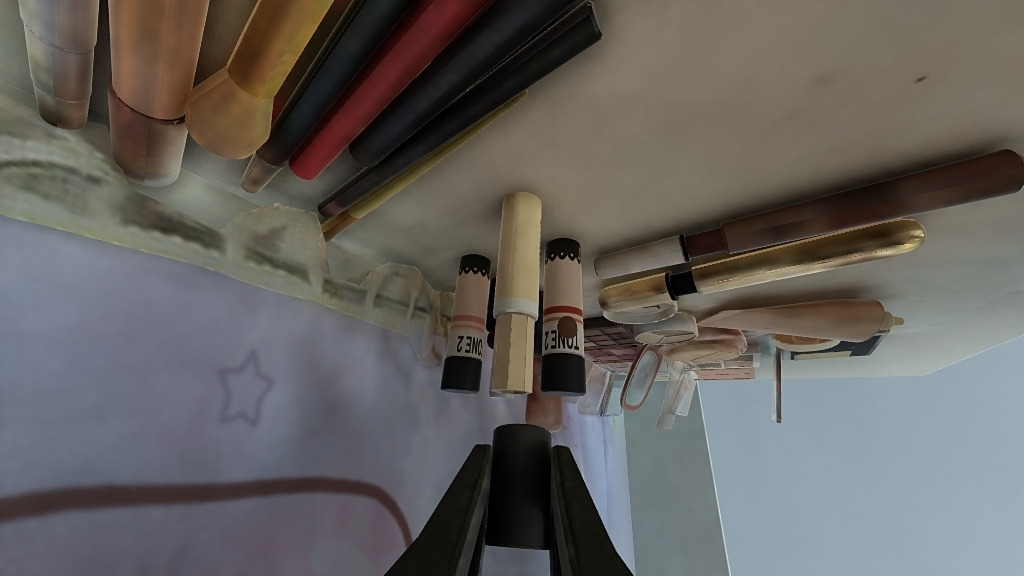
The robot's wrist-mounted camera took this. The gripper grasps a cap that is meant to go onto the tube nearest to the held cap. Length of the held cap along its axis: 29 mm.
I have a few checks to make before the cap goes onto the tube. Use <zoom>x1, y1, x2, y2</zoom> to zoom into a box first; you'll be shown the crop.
<zoom>420, 320, 660, 560</zoom>
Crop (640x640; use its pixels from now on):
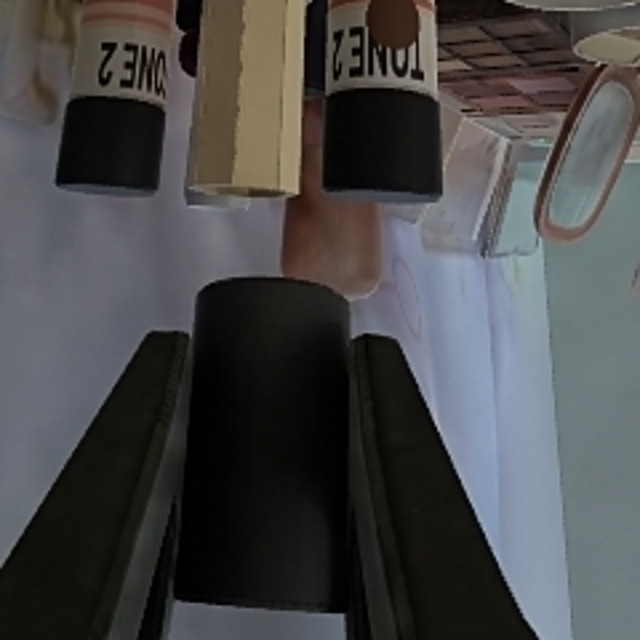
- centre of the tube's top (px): (242, 191)
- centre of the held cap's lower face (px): (273, 296)
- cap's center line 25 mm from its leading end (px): (263, 556)
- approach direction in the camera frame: [0.06, -0.91, 0.41]
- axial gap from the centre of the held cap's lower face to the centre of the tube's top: 11.8 mm
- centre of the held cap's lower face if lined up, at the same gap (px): (236, 294)
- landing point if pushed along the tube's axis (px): (277, 194)

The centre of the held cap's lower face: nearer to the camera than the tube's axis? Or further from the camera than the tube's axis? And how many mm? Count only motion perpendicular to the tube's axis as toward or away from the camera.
Unclear from this view: somewhere between 2.0 mm nearer and 12.0 mm further. A closer look or another angle would help.

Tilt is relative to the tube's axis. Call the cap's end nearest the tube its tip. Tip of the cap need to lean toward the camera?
Yes

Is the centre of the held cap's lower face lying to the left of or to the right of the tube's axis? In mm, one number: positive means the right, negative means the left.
4.4
